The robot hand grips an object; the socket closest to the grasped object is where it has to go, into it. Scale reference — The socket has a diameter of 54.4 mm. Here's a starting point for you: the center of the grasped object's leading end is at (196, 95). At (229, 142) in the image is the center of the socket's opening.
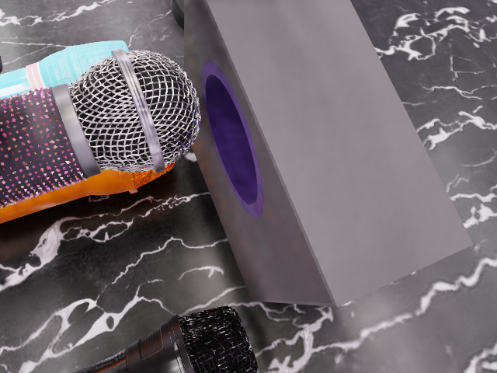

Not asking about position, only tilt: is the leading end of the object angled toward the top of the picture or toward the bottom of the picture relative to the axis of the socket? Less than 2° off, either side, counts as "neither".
neither
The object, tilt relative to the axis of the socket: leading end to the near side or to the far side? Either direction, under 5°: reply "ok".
ok
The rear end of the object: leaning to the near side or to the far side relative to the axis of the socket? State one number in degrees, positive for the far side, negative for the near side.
-1.4
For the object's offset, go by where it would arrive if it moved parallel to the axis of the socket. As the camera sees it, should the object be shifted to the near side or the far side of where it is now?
the near side
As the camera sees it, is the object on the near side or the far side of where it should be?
the far side
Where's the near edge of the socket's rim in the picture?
(248, 141)
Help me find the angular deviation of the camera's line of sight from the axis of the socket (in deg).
76.7
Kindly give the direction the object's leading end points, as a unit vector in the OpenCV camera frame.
[0.90, -0.34, 0.26]
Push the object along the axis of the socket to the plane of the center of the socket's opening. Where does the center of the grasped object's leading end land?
(204, 93)
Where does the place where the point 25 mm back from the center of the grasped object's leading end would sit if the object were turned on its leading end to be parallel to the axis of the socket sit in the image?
(139, 112)
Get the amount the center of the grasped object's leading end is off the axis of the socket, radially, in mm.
28.4
